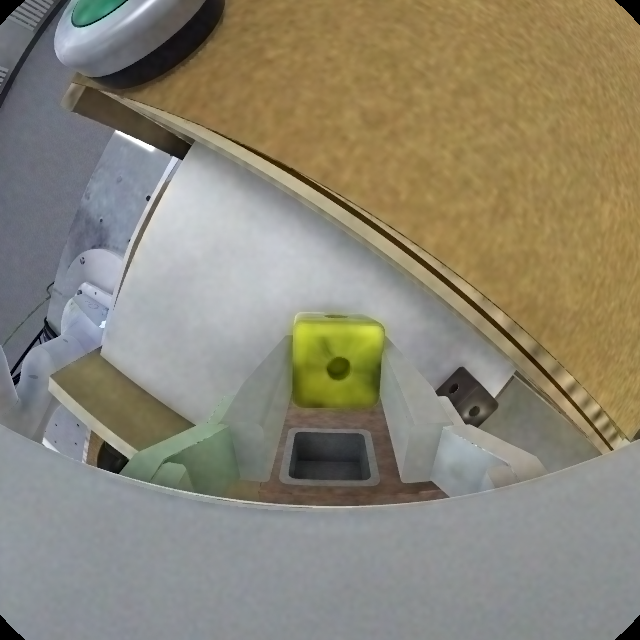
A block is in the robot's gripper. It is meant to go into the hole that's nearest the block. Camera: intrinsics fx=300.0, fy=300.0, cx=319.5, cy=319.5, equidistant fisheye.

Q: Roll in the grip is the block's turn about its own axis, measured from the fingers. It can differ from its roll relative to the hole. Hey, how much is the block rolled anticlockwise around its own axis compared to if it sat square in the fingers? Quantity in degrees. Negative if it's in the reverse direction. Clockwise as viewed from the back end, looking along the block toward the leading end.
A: 6

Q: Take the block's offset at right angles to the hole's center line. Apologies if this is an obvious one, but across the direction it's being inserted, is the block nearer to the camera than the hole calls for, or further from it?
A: further

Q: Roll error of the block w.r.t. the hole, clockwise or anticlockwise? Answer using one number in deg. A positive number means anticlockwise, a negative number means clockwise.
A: 5

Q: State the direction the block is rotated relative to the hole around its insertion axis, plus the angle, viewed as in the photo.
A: counterclockwise, 5°

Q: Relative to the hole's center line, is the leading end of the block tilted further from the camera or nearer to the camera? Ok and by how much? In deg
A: nearer, 6°

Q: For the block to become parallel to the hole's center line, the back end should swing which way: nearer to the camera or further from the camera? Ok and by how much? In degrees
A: nearer, 6°

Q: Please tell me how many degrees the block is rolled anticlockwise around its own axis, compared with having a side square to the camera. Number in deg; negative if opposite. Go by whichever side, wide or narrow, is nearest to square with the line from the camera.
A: 7
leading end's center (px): (332, 394)
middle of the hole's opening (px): (329, 454)
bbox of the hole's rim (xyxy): [287, 431, 371, 480]
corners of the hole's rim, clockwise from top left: (295, 431), (363, 433), (371, 480), (287, 478)
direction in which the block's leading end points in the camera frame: [-0.04, 0.99, 0.14]
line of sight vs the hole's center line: 50°
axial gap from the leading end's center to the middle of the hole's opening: 32 mm
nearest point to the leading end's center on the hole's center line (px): (332, 398)
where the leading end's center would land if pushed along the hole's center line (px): (329, 450)
